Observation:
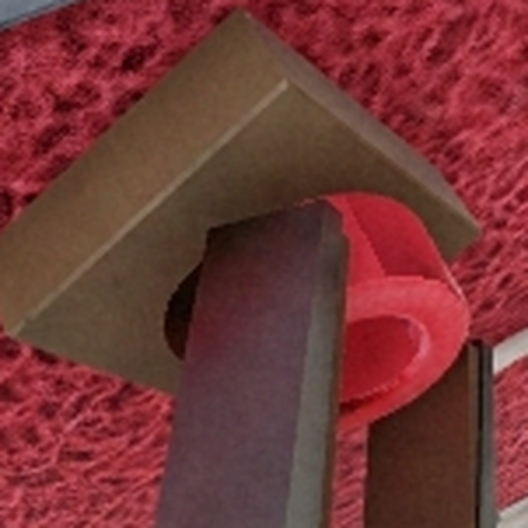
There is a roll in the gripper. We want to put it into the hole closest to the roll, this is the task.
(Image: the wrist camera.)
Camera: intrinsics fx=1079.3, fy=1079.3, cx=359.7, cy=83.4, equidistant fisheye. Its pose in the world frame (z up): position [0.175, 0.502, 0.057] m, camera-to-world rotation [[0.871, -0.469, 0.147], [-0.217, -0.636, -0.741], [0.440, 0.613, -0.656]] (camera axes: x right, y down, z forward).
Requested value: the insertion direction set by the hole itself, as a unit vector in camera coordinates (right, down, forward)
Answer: [-0.44, -0.61, 0.66]

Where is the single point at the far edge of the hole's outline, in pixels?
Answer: [306, 348]

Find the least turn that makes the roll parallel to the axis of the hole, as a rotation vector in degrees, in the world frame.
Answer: [3, 4, 0]

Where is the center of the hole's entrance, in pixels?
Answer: [275, 296]

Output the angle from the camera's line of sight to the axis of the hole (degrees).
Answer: 56°

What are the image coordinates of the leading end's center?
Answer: [316, 275]

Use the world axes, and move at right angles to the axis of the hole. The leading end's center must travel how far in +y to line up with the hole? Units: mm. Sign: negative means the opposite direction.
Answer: -2.0

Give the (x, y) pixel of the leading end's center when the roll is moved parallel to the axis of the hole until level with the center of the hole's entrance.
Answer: [311, 267]

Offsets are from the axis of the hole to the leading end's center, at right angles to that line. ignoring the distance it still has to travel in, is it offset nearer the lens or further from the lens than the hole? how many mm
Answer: nearer the lens, 1.9 mm

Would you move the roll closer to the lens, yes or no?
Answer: No

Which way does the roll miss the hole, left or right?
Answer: right

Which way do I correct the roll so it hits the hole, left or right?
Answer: left

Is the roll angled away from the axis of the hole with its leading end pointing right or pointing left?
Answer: Right

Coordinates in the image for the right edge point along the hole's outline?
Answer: [378, 239]

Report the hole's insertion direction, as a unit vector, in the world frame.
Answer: [0.00, 0.00, -1.00]

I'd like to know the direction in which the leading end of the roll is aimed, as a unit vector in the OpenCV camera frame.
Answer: [-0.36, -0.61, 0.71]
